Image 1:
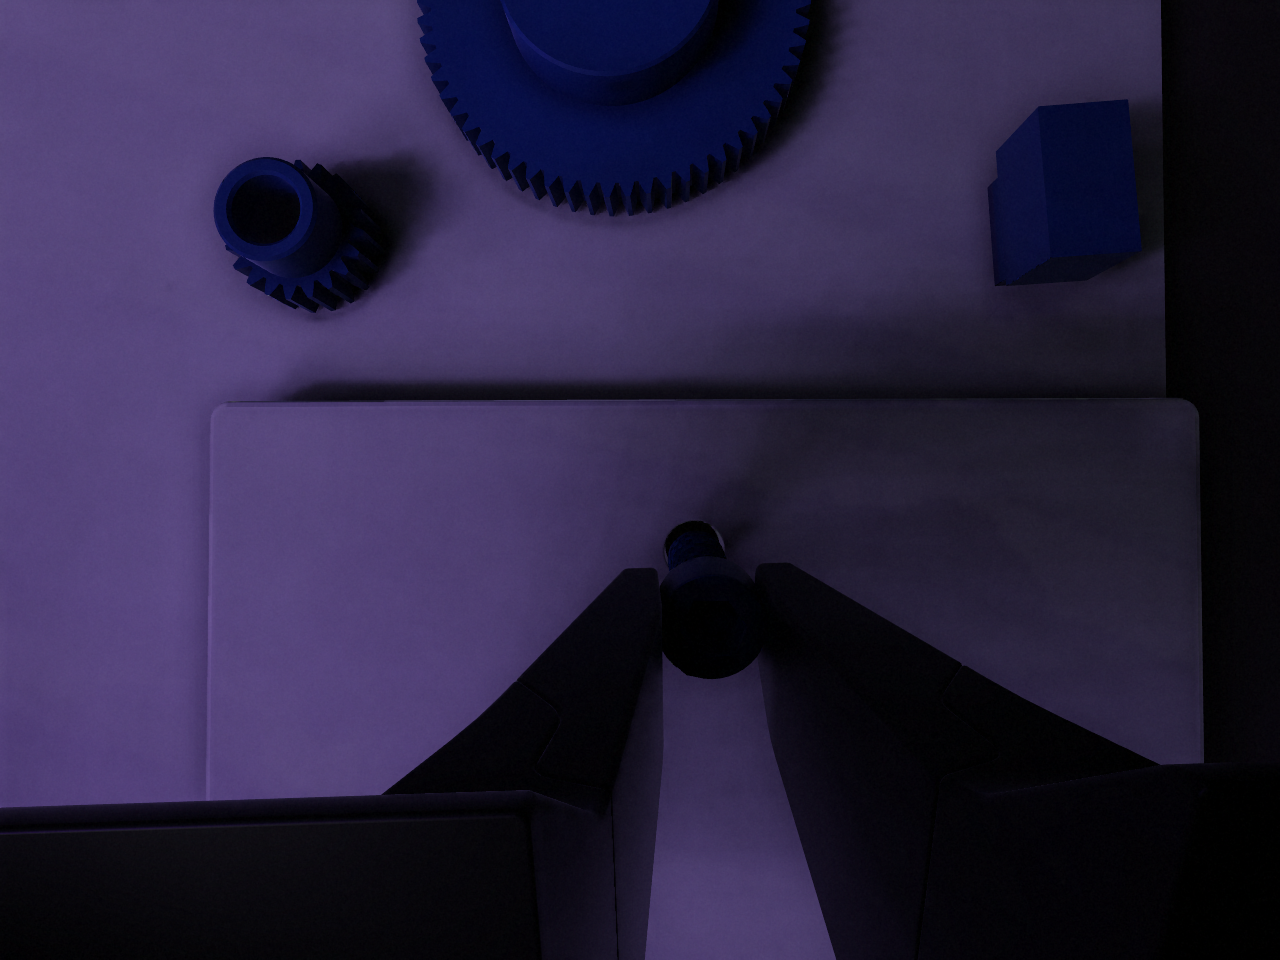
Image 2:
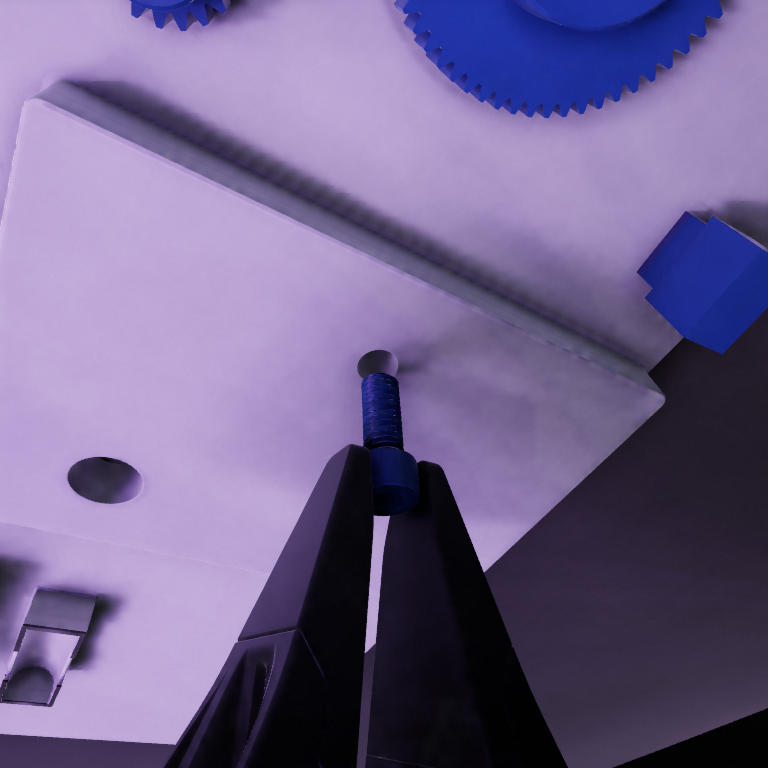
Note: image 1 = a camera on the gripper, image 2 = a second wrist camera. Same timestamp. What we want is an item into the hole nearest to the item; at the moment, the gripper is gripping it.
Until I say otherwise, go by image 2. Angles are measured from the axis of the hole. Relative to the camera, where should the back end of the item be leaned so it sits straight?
Toward the camera
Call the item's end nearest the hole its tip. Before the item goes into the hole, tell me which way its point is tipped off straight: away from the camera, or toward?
Toward
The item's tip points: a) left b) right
b
